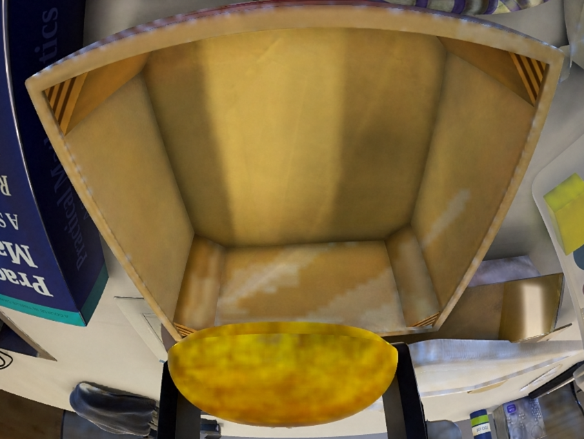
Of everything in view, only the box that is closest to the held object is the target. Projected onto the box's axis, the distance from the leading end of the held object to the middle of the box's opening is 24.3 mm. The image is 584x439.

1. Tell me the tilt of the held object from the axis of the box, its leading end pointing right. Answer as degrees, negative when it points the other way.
0
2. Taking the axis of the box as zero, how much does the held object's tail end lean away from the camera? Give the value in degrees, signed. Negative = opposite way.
11
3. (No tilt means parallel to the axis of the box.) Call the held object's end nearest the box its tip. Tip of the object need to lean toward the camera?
No
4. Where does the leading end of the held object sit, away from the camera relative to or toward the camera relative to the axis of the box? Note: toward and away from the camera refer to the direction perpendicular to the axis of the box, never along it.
away
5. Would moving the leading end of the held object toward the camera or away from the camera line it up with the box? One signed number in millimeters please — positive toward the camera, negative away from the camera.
23
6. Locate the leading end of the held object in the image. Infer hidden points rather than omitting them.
[282, 352]
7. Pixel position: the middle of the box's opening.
[306, 245]
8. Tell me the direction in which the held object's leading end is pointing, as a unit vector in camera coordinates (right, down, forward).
[0.00, -0.88, 0.48]
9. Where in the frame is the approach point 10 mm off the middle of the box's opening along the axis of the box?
[307, 271]
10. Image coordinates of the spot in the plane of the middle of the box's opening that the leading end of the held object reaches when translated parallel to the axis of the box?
[282, 290]
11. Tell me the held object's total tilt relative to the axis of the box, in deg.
11°
